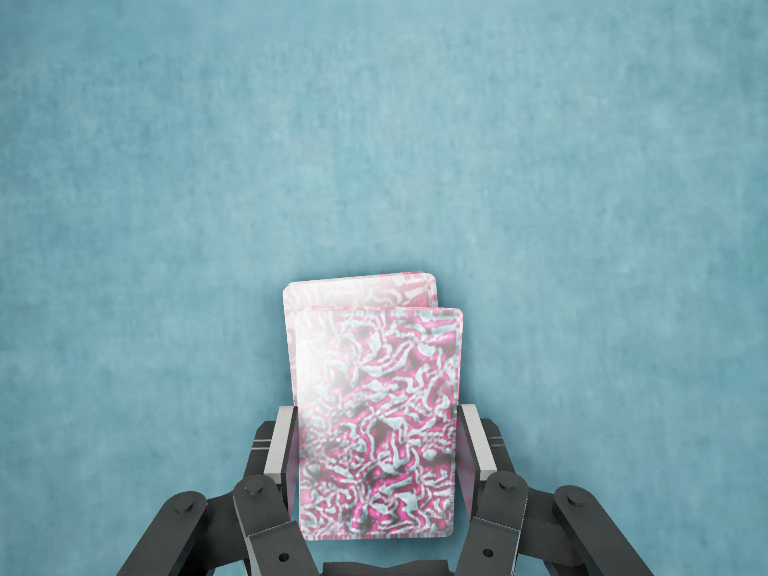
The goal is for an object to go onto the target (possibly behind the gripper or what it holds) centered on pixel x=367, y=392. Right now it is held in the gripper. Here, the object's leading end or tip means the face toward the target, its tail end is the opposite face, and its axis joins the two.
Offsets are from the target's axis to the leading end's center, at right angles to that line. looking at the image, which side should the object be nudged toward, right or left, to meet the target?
left

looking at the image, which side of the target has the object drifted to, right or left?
right

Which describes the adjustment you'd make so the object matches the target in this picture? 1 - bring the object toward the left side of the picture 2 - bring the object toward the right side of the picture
1

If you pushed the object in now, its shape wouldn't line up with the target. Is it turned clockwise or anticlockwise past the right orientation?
It's turned clockwise past it.

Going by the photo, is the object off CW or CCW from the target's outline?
It's off 7° CW.

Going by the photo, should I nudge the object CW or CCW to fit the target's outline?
Nudge it 7° CCW.

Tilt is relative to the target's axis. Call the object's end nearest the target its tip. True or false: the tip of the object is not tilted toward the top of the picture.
False

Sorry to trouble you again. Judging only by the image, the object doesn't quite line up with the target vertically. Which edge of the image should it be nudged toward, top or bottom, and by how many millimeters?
Top, 9.0 mm

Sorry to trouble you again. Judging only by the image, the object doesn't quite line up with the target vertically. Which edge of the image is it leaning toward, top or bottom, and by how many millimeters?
Bottom, 9.0 mm

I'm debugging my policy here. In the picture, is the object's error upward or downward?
Downward

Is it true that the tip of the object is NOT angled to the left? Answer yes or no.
no

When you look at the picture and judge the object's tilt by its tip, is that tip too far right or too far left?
The tip is too far left.
